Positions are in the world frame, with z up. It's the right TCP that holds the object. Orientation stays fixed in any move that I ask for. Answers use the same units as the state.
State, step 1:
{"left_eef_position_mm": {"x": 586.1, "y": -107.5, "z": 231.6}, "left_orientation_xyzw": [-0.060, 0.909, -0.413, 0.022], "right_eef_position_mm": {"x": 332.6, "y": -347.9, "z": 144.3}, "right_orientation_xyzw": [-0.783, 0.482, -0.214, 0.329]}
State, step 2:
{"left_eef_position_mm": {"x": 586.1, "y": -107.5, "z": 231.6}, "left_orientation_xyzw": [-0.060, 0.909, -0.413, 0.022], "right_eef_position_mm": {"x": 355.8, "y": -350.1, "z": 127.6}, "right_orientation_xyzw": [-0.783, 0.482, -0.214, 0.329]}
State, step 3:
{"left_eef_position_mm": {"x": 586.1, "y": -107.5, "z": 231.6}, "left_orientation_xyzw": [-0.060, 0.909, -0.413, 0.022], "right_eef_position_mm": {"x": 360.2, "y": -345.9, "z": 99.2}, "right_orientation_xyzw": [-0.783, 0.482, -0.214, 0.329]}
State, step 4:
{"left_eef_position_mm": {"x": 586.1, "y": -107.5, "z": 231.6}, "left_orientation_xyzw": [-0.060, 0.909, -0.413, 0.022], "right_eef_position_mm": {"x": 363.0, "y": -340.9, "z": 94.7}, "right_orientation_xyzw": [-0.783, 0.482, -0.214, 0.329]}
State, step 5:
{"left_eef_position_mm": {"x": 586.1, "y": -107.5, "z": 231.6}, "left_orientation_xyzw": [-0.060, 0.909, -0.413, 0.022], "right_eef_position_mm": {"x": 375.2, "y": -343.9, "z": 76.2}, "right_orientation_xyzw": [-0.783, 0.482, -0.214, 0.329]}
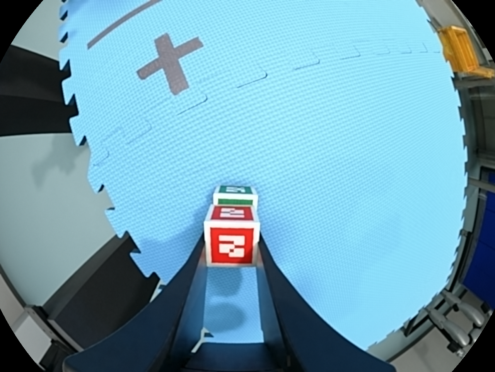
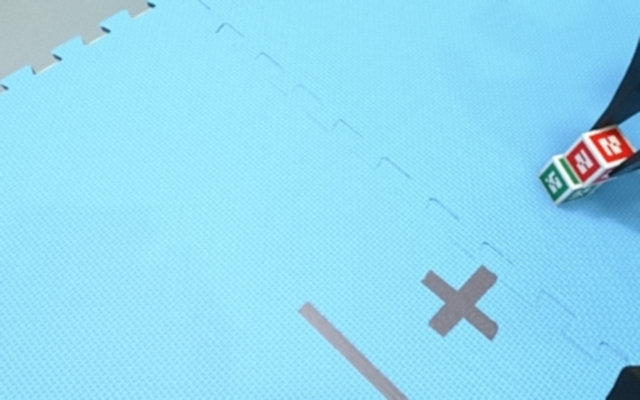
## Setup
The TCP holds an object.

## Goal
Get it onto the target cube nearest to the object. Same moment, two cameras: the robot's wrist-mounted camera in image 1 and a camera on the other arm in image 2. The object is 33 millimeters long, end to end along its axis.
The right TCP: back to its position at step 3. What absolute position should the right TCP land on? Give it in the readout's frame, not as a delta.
{"x": 360.2, "y": -345.9, "z": 99.2}
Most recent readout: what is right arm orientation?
[-0.783, 0.482, -0.214, 0.329]
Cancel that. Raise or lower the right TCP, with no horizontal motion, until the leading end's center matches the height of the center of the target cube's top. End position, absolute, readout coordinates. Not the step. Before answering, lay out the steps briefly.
Now at {"x": 375.2, "y": -343.9, "z": 76.2}
Move by {"x": 0.0, "y": 0.0, "z": -0.6}
x: 375.2 + 0.0 = 375.2
y: -343.9 + 0.0 = -343.9
z: 76.2 - 0.6 = 75.6
Answer: {"x": 375.2, "y": -343.9, "z": 75.6}
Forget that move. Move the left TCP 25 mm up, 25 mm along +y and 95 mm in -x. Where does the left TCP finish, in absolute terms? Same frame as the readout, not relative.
{"x": 491.1, "y": -82.5, "z": 256.6}
